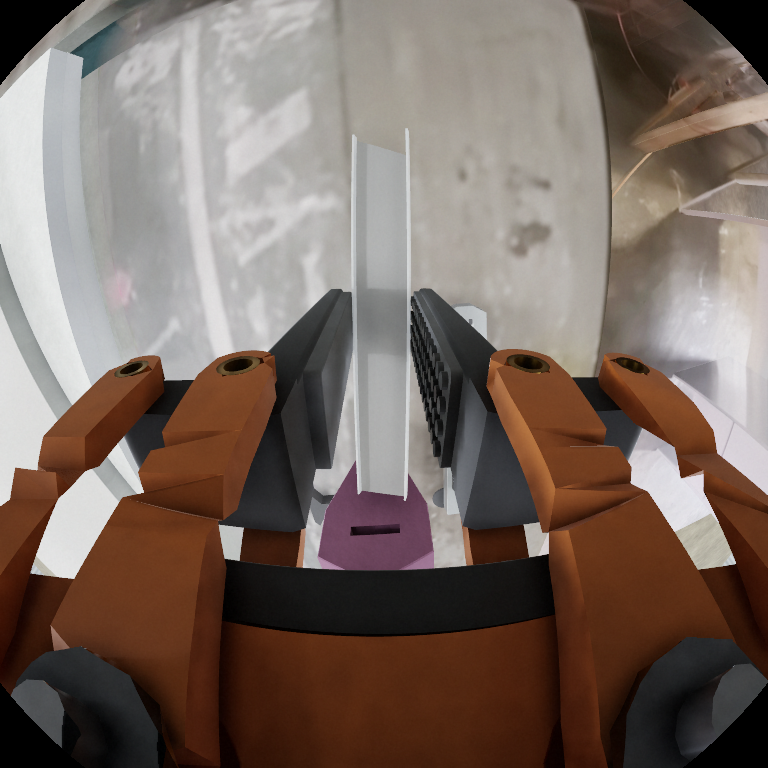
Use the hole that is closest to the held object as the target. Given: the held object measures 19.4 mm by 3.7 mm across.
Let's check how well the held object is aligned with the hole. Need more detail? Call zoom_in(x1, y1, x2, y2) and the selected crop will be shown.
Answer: zoom_in(230, 310, 500, 580)
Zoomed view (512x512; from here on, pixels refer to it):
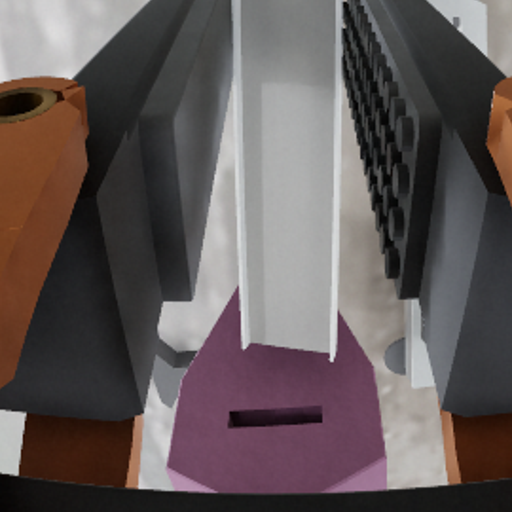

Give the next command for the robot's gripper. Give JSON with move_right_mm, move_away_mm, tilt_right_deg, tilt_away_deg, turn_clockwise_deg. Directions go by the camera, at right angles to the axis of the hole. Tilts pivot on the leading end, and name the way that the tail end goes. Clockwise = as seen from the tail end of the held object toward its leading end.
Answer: {"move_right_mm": -5.5, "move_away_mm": -4.5, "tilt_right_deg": -7, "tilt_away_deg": -10, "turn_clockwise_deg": -14}

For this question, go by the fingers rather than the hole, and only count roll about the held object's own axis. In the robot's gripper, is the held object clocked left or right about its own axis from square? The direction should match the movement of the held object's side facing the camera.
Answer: Left

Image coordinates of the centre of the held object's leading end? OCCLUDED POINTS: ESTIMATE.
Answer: [289, 350]

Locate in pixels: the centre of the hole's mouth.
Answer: [275, 417]

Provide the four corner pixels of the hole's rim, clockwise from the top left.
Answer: [229, 410], [321, 405], [322, 422], [227, 428]

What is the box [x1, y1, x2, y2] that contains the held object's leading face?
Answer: [242, 339, 336, 361]

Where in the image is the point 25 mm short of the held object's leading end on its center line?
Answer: [288, 243]

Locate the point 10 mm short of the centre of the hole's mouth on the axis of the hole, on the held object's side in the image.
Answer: [269, 387]

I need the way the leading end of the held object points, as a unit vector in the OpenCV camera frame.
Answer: [0.00, 0.96, 0.26]

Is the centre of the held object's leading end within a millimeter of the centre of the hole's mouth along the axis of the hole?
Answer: No

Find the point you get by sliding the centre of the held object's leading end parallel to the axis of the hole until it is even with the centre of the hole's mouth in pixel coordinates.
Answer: [296, 398]

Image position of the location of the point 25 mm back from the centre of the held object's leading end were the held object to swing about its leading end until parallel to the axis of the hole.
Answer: [274, 256]
